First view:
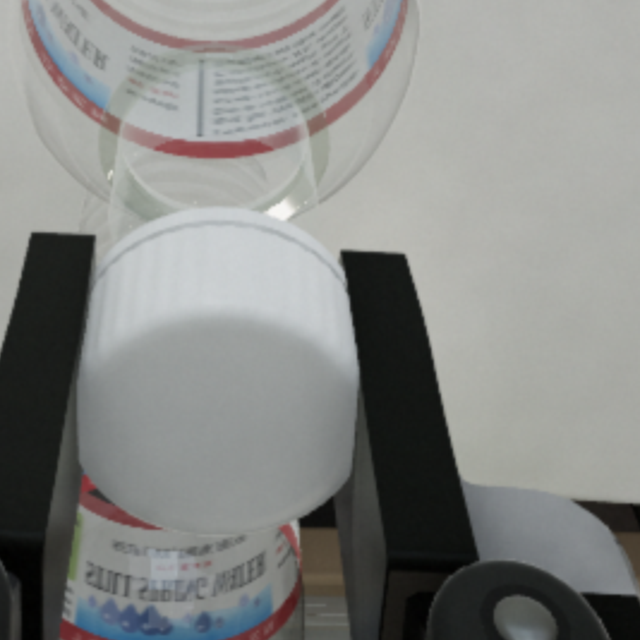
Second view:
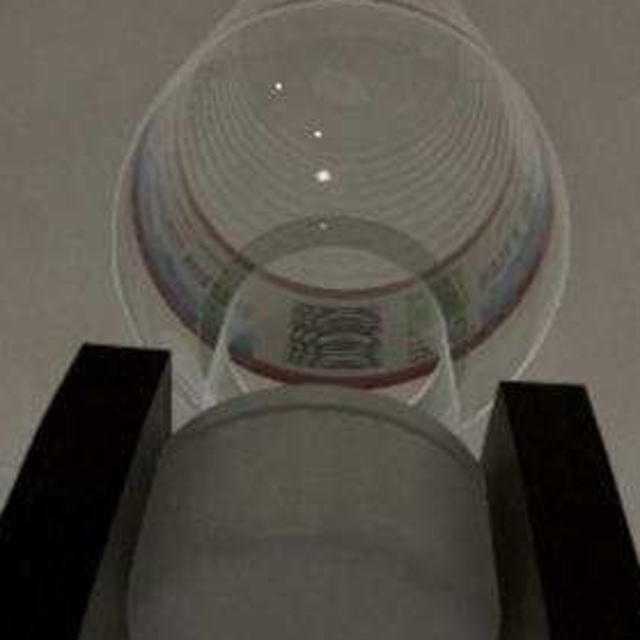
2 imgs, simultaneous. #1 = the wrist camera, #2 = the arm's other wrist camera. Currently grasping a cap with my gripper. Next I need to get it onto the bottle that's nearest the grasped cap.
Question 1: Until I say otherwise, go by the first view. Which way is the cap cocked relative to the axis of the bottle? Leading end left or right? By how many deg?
0 degrees
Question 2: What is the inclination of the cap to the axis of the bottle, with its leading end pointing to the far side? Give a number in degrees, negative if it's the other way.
5
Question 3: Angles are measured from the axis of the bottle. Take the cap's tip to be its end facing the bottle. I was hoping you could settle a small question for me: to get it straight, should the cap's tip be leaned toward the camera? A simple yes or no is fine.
Yes
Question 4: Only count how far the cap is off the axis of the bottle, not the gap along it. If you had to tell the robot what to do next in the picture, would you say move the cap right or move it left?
I'd say move it left.
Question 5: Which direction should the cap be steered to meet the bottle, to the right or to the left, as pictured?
It should be steered to the left.
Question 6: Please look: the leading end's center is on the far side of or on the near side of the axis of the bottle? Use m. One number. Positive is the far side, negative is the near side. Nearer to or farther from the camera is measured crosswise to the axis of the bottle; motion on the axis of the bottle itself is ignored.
0.000
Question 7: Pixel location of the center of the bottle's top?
(213, 149)
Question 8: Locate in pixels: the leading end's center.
(218, 323)
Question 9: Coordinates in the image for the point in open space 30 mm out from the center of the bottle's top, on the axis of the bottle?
(212, 323)
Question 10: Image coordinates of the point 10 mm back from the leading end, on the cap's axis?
(218, 393)
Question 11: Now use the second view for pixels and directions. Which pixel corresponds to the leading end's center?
(315, 523)
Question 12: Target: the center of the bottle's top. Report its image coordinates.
(333, 349)
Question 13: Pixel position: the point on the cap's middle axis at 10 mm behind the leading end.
(310, 616)
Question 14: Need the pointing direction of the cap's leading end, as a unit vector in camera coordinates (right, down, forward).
[0.05, -0.48, 0.88]
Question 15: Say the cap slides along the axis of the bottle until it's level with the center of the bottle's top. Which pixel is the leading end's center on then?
(327, 348)
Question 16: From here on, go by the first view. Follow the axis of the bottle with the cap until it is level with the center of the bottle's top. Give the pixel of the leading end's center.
(219, 150)
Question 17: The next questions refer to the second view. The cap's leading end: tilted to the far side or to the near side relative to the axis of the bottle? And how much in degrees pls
Near side, 5 degrees
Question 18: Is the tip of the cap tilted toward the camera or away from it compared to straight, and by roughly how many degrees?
Toward the camera, 5°
